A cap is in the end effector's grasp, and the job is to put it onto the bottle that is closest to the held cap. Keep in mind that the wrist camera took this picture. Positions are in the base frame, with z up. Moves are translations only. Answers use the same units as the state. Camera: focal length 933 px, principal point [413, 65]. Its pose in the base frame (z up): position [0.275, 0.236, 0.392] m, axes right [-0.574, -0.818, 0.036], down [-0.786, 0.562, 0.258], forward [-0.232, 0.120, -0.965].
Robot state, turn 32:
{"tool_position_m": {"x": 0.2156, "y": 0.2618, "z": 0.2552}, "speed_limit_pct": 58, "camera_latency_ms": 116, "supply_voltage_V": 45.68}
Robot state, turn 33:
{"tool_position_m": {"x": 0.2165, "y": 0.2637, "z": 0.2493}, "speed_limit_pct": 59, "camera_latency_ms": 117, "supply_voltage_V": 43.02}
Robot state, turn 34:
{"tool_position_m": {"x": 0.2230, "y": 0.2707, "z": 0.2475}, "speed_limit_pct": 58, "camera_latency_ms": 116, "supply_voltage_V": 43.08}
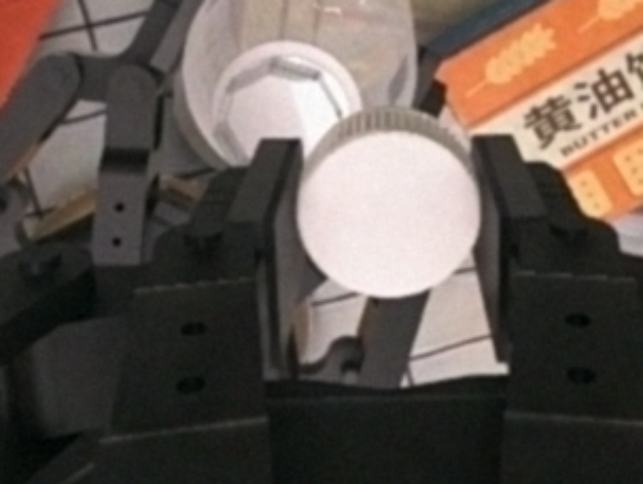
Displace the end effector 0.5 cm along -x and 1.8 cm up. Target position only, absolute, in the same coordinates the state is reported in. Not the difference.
{"x": 0.2180, "y": 0.2707, "z": 0.2655}
